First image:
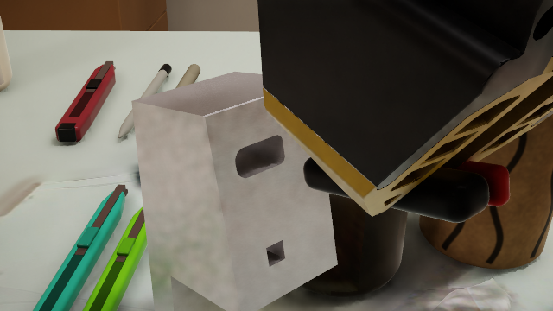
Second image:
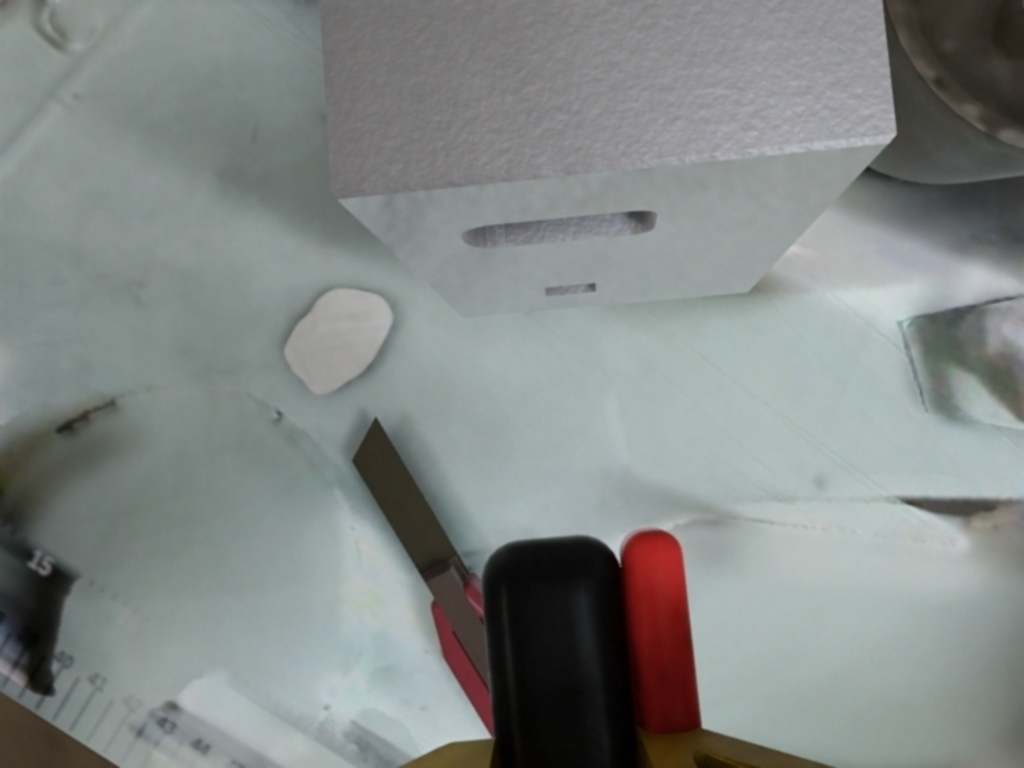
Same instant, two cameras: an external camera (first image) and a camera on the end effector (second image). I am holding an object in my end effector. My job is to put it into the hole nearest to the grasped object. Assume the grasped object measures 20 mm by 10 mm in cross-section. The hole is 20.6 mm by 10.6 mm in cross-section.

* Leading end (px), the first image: (323, 164)
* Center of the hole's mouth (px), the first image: (260, 156)
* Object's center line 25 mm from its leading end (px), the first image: (389, 177)
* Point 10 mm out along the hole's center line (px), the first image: (279, 161)
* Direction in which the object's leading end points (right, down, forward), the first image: [-0.64, -0.12, 0.76]
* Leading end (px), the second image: (580, 534)
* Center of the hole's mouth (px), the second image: (558, 230)
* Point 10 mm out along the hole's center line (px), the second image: (565, 324)
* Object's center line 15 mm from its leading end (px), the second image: (595, 688)
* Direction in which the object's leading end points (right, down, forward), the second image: [-0.09, -0.99, 0.12]
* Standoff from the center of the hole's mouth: 31.7 mm
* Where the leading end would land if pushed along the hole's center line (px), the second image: (555, 223)
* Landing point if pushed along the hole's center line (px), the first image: (258, 148)
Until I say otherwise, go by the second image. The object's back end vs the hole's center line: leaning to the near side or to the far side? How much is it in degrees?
2 degrees to the near side
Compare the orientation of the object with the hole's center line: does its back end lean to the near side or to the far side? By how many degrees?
2 degrees to the near side
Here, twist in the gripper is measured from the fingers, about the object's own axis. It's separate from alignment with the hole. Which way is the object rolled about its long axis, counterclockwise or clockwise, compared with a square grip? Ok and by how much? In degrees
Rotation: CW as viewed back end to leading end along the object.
2 degrees counterclockwise
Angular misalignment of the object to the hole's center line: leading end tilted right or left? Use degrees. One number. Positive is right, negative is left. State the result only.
-1
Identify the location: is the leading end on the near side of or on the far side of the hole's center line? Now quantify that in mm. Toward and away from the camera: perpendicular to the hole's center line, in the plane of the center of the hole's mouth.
3.1 mm to the near side
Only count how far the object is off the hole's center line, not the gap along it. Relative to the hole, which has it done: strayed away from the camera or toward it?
toward
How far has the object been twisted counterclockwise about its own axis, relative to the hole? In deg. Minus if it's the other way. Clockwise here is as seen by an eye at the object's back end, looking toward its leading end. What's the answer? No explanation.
-2
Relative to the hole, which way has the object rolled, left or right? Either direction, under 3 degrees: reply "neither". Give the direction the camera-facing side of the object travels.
neither
